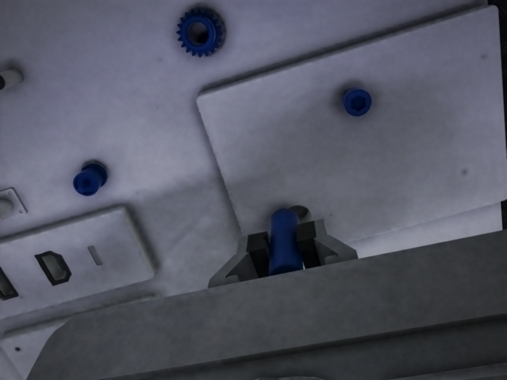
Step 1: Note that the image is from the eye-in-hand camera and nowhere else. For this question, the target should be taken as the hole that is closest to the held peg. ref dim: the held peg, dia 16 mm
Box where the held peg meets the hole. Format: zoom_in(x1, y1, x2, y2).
zoom_in(240, 170, 360, 290)
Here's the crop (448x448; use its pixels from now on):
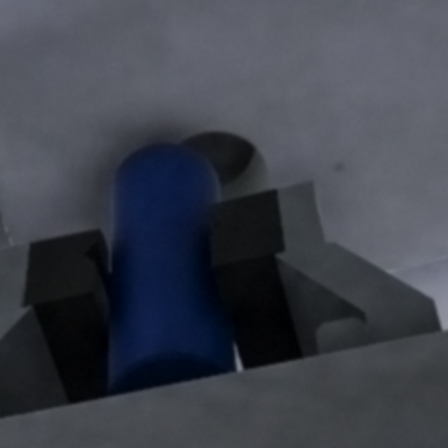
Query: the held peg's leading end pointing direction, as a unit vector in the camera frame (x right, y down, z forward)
[0.05, -0.48, 0.87]
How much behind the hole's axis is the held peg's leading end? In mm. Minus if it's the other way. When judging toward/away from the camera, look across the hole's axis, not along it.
-3.4
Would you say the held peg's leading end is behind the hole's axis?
no
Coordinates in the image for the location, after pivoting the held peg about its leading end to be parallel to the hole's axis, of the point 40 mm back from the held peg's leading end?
[192, 333]
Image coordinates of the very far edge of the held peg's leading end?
[175, 230]
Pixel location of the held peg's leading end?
[165, 187]
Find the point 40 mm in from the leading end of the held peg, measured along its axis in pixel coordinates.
[171, 359]
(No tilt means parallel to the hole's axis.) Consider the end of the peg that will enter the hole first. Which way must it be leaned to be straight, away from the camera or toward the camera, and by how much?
Away from the camera, 5°
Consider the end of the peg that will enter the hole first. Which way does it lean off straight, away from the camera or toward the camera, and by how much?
Toward the camera, 5°
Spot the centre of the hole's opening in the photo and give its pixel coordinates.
[213, 182]
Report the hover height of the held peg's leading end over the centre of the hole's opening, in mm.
4.8 mm
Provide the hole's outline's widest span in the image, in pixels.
110 px
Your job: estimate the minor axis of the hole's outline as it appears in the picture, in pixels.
97 px
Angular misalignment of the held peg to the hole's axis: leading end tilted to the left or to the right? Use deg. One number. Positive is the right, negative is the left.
5
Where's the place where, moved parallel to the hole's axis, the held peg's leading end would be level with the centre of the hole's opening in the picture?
[162, 172]
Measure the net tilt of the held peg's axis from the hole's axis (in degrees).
7 degrees
